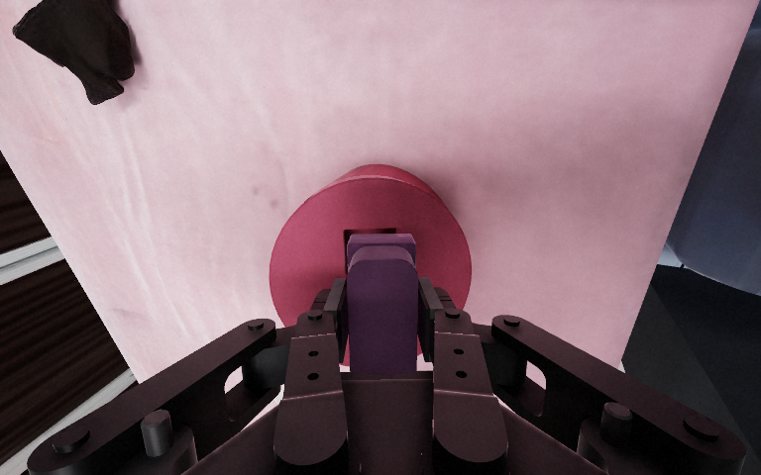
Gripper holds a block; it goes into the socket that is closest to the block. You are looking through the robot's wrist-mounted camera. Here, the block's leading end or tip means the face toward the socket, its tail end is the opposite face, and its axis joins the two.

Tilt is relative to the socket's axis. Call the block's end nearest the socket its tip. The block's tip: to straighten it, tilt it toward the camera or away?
Toward, by 2°.
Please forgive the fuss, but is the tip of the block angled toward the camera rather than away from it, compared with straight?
No
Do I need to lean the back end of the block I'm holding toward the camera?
No.
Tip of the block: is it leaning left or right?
Right.
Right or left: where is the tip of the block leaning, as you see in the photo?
right
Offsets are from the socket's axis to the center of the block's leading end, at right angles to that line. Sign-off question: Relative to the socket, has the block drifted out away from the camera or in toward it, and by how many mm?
In toward the camera, 4.9 mm
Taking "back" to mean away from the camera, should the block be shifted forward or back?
back
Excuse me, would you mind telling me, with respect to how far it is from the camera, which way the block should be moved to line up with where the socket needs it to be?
Farther from the camera
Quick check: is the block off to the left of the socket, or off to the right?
It's off to the right.
